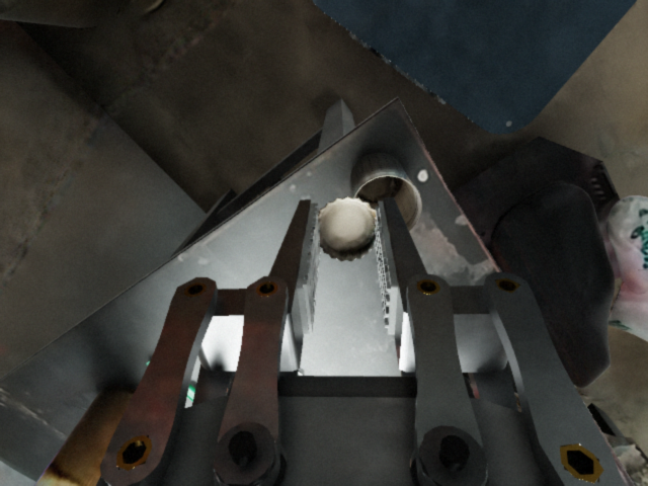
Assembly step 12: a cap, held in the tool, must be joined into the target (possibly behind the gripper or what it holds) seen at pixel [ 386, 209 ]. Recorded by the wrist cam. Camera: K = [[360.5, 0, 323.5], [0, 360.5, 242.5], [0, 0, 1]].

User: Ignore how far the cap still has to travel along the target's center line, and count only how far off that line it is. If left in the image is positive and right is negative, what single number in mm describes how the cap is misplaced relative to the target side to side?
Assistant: +19 mm
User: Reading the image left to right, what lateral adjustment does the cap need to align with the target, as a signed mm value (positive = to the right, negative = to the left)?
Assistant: +19 mm
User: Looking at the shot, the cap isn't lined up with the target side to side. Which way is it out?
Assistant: Left
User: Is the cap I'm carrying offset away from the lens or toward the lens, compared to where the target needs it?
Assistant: It's offset toward the lens.
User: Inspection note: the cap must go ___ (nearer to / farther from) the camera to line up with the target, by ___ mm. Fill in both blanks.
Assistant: Farther from, 11 mm
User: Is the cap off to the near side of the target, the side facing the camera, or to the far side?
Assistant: near
